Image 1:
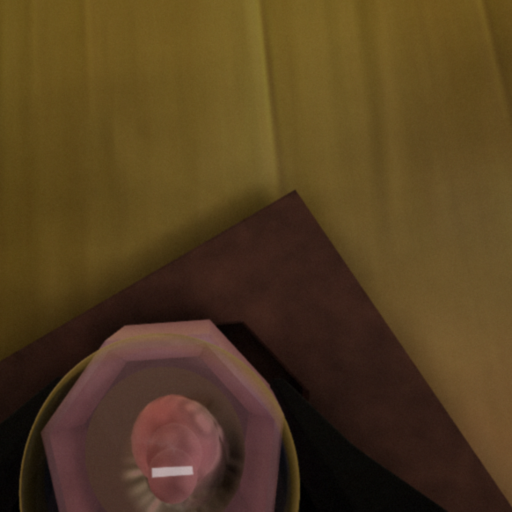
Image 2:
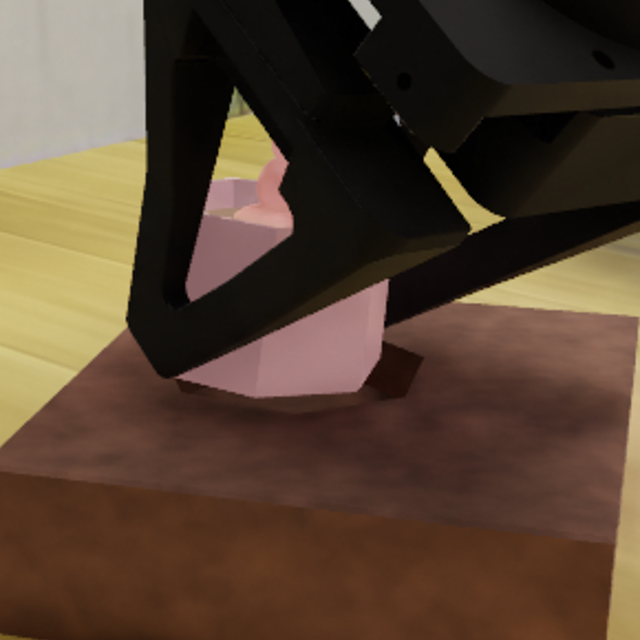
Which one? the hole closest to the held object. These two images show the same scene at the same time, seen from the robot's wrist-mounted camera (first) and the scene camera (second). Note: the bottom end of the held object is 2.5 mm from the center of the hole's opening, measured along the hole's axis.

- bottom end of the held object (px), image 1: [173, 414]
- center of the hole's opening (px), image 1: [205, 423]
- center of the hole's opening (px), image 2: [292, 364]
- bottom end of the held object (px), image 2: [257, 358]
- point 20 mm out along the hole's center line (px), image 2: [294, 267]
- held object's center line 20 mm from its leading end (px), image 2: [267, 259]
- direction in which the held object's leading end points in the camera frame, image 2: [-0.07, 0.95, 0.31]
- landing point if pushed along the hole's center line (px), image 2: [257, 370]
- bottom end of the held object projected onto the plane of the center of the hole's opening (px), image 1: [174, 413]
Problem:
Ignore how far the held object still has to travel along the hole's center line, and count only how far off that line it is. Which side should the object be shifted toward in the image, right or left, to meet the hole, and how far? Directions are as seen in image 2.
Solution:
Right, 6.9 mm
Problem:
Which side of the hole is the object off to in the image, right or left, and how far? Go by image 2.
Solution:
Left, 6.9 mm
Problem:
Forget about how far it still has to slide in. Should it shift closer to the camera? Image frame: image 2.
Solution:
No
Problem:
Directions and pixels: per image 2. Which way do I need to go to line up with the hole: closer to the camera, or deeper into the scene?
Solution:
Deeper into the scene.
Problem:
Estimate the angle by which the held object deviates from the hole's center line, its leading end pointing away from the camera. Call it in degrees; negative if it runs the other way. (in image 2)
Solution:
-2
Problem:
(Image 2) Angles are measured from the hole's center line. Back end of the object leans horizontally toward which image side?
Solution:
Right
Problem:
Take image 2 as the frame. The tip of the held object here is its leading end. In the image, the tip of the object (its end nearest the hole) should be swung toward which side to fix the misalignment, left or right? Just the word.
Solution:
right
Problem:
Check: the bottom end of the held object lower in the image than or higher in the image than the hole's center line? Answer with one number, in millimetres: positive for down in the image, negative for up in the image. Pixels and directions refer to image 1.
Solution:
-2.4
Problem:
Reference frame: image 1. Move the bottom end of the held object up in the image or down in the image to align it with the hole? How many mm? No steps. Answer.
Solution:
2.4 mm down
